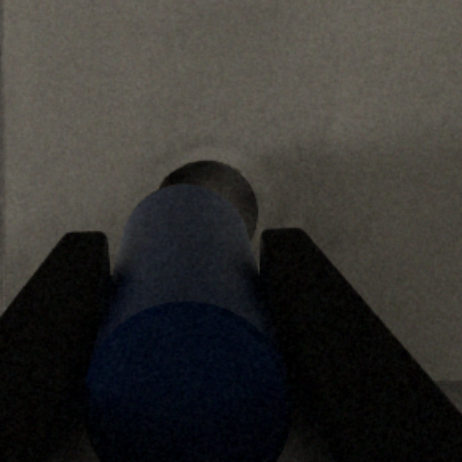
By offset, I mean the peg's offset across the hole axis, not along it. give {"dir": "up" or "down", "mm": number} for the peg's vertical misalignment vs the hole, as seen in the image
{"dir": "down", "mm": 2}
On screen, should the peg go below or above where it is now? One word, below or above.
above
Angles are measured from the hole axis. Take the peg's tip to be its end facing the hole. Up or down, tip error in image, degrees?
Up 8°
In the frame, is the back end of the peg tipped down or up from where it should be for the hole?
down
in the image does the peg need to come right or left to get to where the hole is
right
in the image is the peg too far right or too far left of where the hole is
too far left
